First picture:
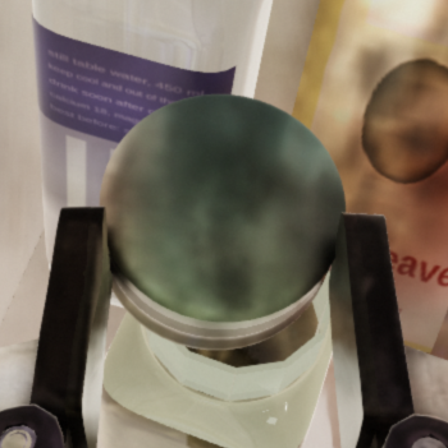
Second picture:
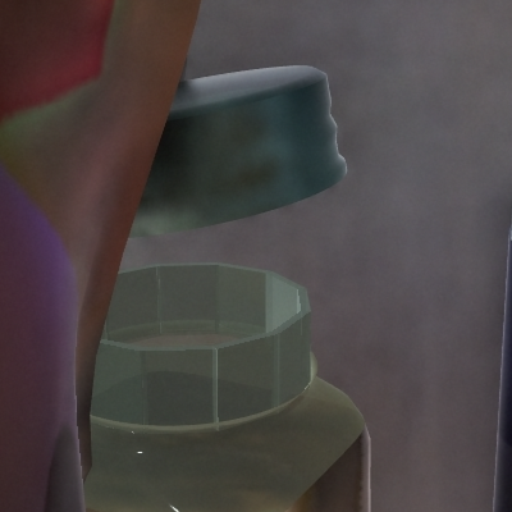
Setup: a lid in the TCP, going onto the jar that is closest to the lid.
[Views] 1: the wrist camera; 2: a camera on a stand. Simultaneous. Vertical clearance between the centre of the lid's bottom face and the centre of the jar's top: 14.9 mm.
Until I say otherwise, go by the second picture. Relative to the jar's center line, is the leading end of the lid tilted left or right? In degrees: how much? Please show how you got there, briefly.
Leading end at (203, 196)
10 mm back along its center line: (190, 133)
If it were straight, that would be at (202, 133)
The difference has a component of 12.2 px left
At about 6.65 px/mm, that's 12.2 / 6.65 = 1.8 mm
Its top leans asin(1.8 / 10) = 10° that way, so its leading end points right
Answer: Right, 10 degrees
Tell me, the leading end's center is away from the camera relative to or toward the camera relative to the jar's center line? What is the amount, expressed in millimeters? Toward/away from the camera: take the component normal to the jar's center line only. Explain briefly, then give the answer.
The second picture: leading end at (203, 196), jar at (183, 301)
The first picture: leading end at (215, 234), jar at (240, 284)
Let g be the gap along the axis, d the offset away from the second picture's camera, and s the offset to the right in the second picture
s ≈ 3.4 mm
In the second picture it looks 16.0 mm out along the axis: 0.94 g + 0.34 d = 16.0
In the first picture it looks -6.7 mm across the axis (right is positive): -0.9 d - 0.43 s = -6.7
Solving: g = 14.9 mm, d = 5.8 mm
Answer: Away, 5.8 mm
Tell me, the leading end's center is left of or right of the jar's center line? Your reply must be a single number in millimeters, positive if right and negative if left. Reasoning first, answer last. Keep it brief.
Leading end at (203, 196), jar at (183, 301)
Gap along the axis ≈ 14.9 mm
Pushed straight on, it lands at (205, 288)
Its miss has a component of 22.0 px right
Scale that way ≈ 6.53 px/mm
Offset = 22.0 / 6.53 = 3.4 mm
Answer: 3.4
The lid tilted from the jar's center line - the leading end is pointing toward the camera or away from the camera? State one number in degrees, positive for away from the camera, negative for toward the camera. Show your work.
If it were straight, the lid would be seen about 75° from end-on
It's seen about 79° from end-on
Its top leans 79 - 75 = 4° away from the camera, so its leading end points toward the camera
Answer: -4
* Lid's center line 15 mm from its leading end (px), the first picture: (221, 201)
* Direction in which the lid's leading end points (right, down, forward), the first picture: [-0.06, 0.47, 0.88]
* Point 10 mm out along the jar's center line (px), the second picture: (182, 238)
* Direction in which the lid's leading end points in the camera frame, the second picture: [0.17, 0.96, 0.22]
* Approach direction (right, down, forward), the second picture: [-0.02, 0.97, 0.26]
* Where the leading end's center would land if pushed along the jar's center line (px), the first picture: (208, 274)
